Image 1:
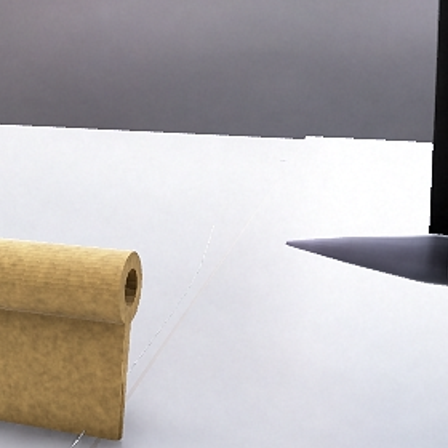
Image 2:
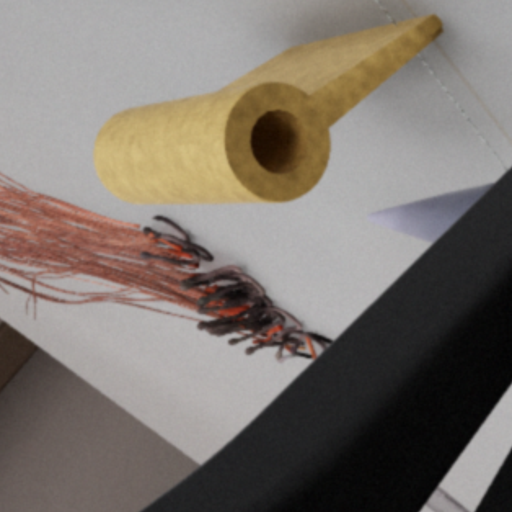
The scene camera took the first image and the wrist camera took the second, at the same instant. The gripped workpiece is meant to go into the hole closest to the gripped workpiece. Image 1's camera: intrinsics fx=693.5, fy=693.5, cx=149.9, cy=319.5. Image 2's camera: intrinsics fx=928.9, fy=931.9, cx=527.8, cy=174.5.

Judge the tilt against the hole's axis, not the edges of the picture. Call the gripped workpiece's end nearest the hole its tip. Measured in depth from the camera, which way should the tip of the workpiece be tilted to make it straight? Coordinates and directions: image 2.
Away from the camera
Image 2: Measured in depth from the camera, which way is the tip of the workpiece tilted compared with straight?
Toward the camera
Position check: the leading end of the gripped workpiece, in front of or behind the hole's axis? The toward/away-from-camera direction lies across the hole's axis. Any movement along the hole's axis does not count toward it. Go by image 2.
in front
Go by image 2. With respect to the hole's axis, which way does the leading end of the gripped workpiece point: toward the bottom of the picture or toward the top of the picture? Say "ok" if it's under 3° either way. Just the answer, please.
ok
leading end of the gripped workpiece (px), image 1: (285, 242)
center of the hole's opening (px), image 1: (131, 288)
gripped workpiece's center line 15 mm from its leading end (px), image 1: (367, 252)
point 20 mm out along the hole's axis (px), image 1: (225, 298)
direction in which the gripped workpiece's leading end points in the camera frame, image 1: [-0.94, -0.15, 0.30]
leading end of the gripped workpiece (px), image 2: (369, 217)
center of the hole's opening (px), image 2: (279, 142)
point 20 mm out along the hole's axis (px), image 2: (372, 132)
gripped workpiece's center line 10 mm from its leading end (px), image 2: (438, 220)
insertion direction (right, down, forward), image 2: [-0.71, 0.03, 0.70]
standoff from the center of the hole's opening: 31.1 mm
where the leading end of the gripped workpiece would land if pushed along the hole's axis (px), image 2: (218, 216)
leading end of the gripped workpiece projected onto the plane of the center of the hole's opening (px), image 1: (130, 229)
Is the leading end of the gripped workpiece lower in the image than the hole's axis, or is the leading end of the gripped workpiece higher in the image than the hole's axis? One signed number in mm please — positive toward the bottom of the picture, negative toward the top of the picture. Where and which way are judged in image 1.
-12.0
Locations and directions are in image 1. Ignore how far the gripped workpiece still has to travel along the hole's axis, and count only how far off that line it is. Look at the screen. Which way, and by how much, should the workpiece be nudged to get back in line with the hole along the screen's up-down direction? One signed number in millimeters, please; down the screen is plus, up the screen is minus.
+12.0 mm
